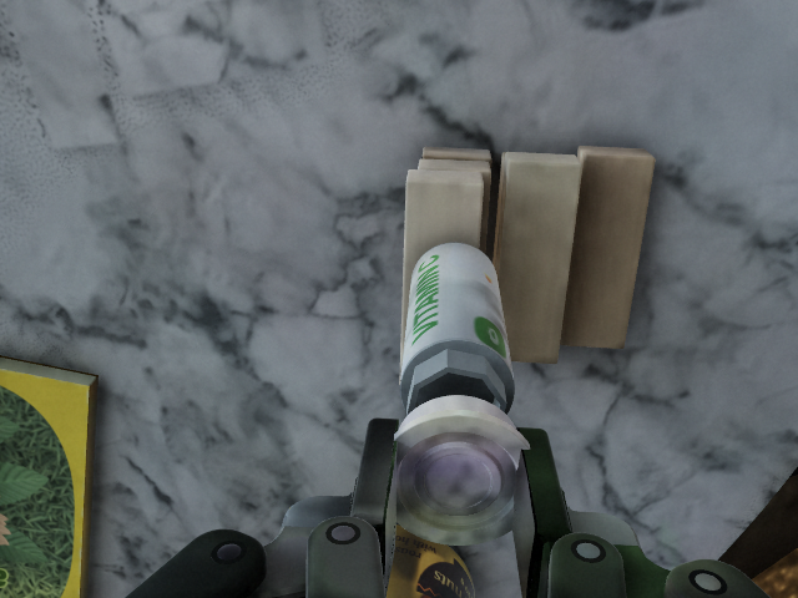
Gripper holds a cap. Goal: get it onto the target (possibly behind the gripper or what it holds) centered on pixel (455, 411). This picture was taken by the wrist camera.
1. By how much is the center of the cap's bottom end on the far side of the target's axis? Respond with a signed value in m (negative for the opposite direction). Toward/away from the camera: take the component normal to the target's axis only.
+0.005

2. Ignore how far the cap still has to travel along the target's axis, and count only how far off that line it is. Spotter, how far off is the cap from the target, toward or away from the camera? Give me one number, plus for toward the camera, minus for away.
-5 mm

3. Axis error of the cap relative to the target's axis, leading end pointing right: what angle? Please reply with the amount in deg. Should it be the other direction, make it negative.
0
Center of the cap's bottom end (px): [457, 447]
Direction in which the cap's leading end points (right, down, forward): [0.06, -0.43, 0.90]
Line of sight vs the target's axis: 31°
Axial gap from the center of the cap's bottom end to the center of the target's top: 0.007 m
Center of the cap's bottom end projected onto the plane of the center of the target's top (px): [456, 430]
